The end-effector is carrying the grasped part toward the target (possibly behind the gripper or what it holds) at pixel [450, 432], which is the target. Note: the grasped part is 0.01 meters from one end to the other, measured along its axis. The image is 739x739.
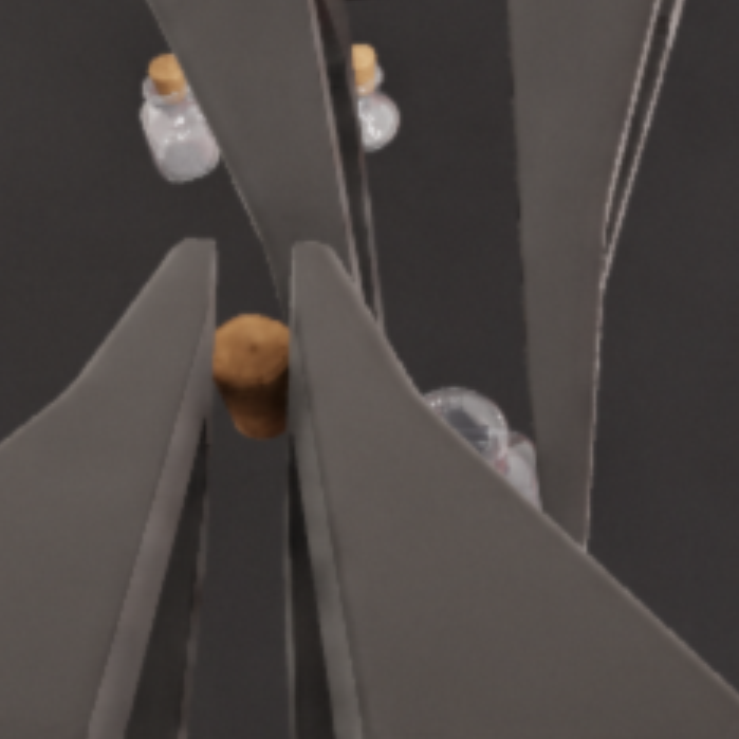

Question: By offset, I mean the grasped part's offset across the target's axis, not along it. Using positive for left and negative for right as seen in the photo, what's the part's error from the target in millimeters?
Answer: +16 mm
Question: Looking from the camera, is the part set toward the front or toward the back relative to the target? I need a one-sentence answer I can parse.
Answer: It is set toward the front.
